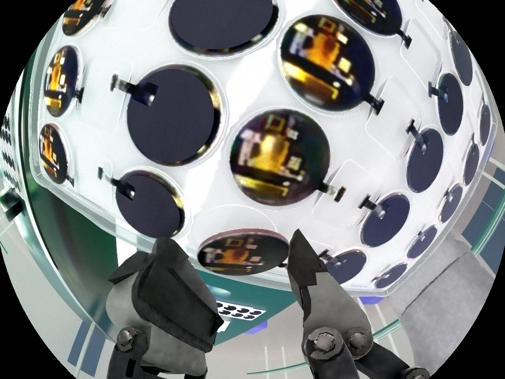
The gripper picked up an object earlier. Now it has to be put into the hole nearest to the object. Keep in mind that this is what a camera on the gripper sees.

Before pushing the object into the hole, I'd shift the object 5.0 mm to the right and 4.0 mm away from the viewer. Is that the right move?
No. That move goes the wrong way. Tilt the object's tail end 6° to the left and 14° toward the viewer, pivoting on its leading end. Shift the object 5.0 mm to the left and 4.0 mm away from the viewer. Then slide it straight in.
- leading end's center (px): (243, 254)
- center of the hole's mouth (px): (234, 242)
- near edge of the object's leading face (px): (247, 227)
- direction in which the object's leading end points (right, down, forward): [-0.12, -0.66, 0.74]
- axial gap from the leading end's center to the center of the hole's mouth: 12.2 mm
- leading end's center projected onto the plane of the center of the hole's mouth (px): (243, 237)
